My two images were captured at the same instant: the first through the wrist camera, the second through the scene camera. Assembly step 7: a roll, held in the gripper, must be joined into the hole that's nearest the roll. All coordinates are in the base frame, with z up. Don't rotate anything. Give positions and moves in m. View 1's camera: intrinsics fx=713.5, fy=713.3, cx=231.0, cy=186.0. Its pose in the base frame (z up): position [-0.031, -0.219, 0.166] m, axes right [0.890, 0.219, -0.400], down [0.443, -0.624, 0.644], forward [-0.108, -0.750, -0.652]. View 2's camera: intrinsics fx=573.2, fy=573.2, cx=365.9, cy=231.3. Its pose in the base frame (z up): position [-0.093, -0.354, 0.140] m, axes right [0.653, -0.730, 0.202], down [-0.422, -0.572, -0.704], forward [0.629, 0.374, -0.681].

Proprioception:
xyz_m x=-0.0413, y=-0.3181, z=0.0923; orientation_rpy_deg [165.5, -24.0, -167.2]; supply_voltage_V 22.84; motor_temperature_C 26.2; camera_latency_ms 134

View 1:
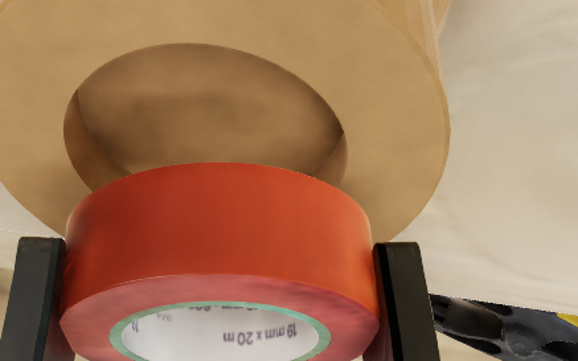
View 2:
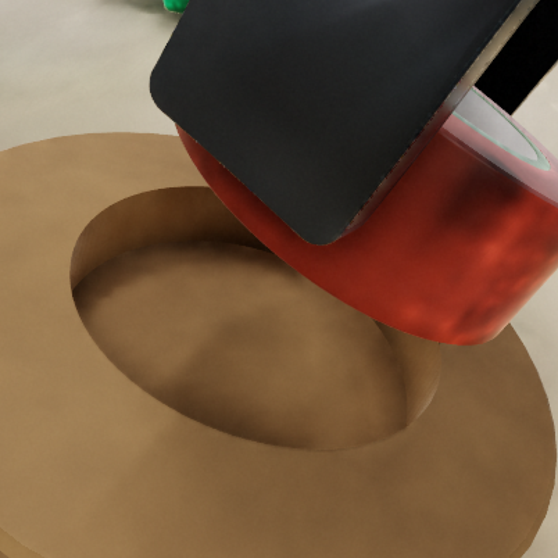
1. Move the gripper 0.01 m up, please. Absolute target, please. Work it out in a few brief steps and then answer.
Now at x=-0.0413, y=-0.3181, z=0.0923
Move by x=0.0000, y=0.0000, z=0.0100
x: -0.0413 + 0.0000 = -0.0413
y: -0.3181 + 0.0000 = -0.3181
z: 0.0923 + 0.0100 = 0.1023
=> x=-0.0413, y=-0.3181, z=0.1023
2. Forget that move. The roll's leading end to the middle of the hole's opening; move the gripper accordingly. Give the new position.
x=-0.0514, y=-0.3160, z=0.0781
